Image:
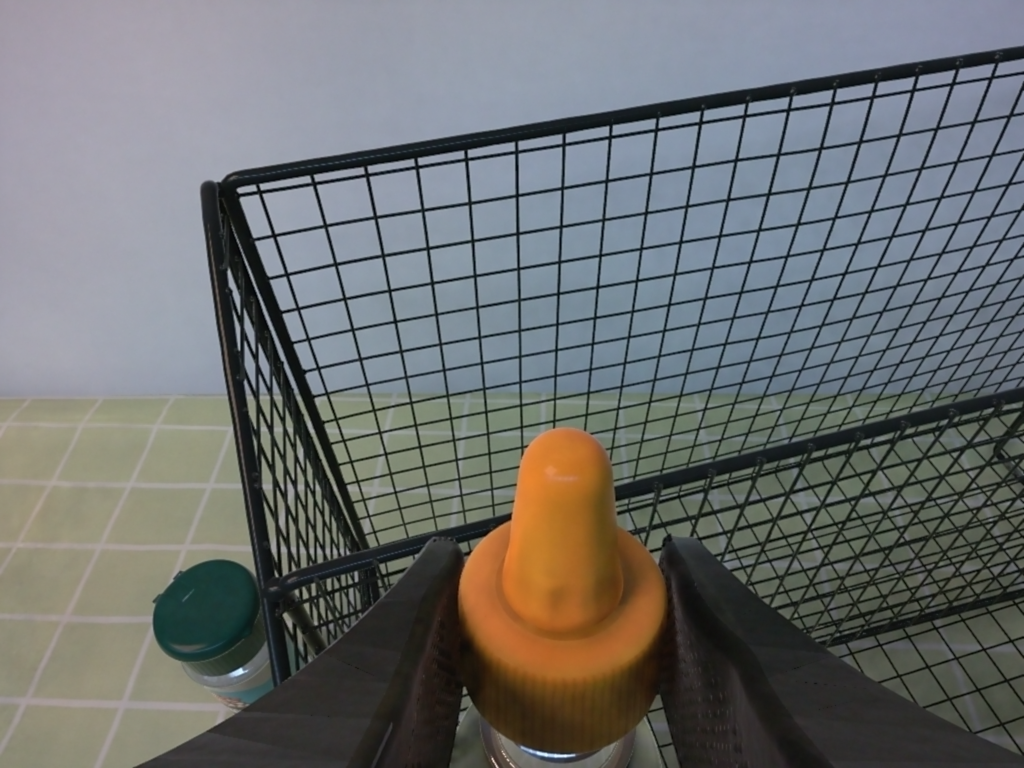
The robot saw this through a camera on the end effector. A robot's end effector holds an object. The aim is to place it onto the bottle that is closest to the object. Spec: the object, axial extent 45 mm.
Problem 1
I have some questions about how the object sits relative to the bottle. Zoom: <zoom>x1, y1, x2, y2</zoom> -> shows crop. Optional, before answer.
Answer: <zoom>320, 218, 870, 768</zoom>
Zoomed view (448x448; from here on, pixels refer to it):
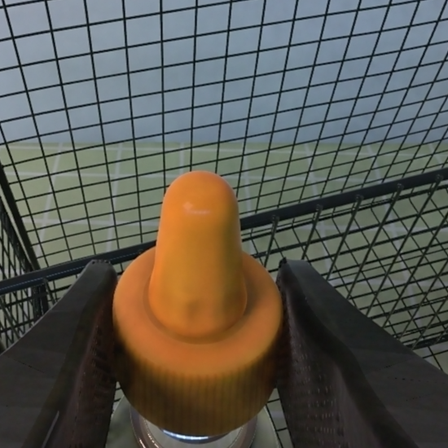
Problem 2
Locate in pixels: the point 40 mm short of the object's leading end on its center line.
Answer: (200, 204)
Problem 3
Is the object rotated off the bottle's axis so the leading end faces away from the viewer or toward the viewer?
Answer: toward
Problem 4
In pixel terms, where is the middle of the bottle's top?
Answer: (193, 401)
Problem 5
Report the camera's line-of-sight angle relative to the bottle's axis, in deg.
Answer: 16°
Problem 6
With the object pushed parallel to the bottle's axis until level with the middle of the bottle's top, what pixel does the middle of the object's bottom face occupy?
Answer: (192, 413)
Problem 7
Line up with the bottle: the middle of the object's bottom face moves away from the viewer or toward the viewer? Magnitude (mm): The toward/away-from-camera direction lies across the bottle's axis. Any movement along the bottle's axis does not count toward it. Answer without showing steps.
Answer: away, 2.7 mm
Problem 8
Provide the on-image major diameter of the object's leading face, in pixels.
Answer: 163 px
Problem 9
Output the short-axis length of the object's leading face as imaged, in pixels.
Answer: 146 px
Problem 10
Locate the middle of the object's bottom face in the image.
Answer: (195, 357)
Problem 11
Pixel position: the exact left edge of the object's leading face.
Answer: (115, 350)
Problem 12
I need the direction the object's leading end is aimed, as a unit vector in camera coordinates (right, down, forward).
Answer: [0.02, 0.82, 0.58]
